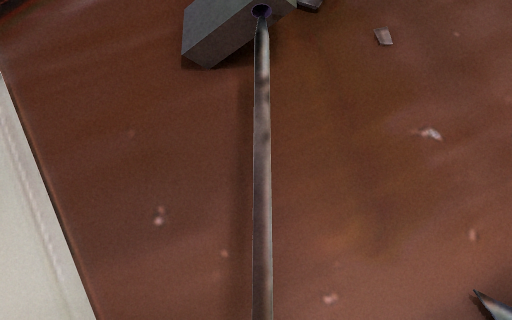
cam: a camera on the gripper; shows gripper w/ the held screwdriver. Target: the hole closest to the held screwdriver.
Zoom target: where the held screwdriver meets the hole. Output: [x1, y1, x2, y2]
[220, 0, 320, 100]
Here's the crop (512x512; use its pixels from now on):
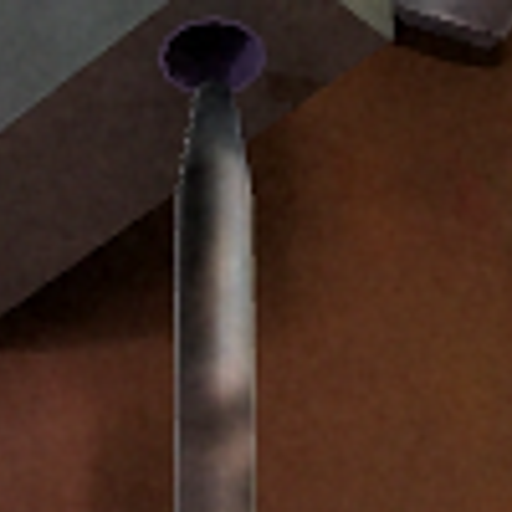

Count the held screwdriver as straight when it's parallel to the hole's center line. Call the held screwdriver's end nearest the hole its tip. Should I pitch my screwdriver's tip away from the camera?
No.

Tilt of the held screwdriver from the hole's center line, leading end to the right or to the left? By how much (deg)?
0 deg

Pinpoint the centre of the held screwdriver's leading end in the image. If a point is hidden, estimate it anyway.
[213, 93]

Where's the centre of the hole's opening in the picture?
[212, 57]

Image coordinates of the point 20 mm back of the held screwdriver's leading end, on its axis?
[219, 267]

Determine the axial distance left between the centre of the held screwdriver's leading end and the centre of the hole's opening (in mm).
4 mm

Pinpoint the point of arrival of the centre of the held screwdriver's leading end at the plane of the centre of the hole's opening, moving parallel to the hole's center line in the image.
[212, 60]

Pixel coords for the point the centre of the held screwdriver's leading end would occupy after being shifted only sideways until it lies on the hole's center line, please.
[213, 90]
